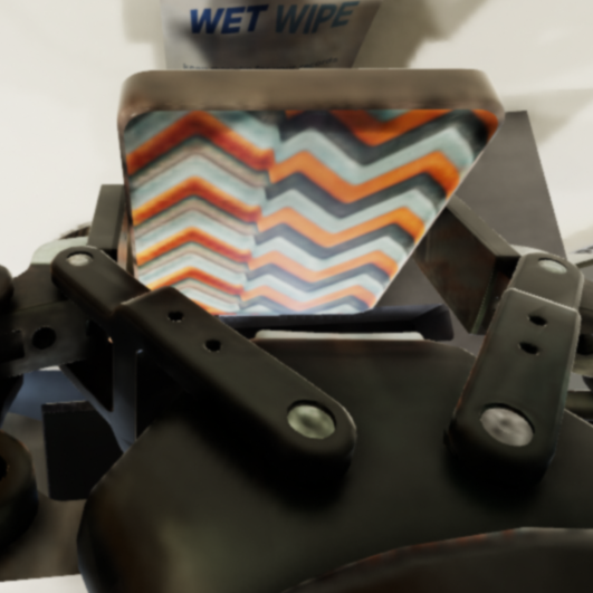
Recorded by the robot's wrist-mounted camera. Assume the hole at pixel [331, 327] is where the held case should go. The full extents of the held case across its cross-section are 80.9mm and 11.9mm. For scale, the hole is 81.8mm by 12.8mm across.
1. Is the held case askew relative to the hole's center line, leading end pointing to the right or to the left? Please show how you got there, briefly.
Leading end at (253, 300)
50 mm back along its center line: (274, 224)
If it were straight, that would be at (259, 267)
The difference has a component of 18.5 px to the right
At about 3.67 px/mm, that's 18.5 / 3.67 = 5.0 mm
Its rear end leans asin(5.0 / 50) = 6° that way, so its leading end points to the left
Answer: Left
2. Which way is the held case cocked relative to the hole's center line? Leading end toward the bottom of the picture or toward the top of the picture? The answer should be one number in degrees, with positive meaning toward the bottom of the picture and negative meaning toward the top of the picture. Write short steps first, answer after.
Leading end at (253, 300)
50 mm back along its center line: (274, 224)
If it were straight, that would be at (259, 267)
The difference has a component of 45.1 px toward the top of the picture
At about 3.51 px/mm, that's 45.1 / 3.51 = 12.8 mm
Its rear end leans asin(12.8 / 50) = 15° that way, so its leading end points toward the bottom of the picture
Answer: 15
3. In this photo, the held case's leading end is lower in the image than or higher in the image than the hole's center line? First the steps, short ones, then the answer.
Leading end at (253, 300), hole at (331, 327)
Gap along the axis ≈ 5.5 mm
Pushed straight in, it lands at (252, 303)
Its miss has a component of 25.2 px toward the top of the picture
Scale that way ≈ 2.81 px/mm
Offset = 25.2 / 2.81 = 9.0 mm
Answer: Higher
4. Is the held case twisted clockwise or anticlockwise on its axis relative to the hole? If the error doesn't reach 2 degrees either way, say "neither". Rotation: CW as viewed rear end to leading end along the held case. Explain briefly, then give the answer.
Across its leading end, its midline runs from (147, 301) to (359, 299)
Matched to the hole, that would run from (147, 302) to (359, 298)
So it's rolled about 0°
Answer: neither
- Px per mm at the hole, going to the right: 2.9
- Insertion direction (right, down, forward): [0.10, 0.33, 0.94]
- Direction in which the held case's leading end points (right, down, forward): [-0.01, 0.56, 0.83]
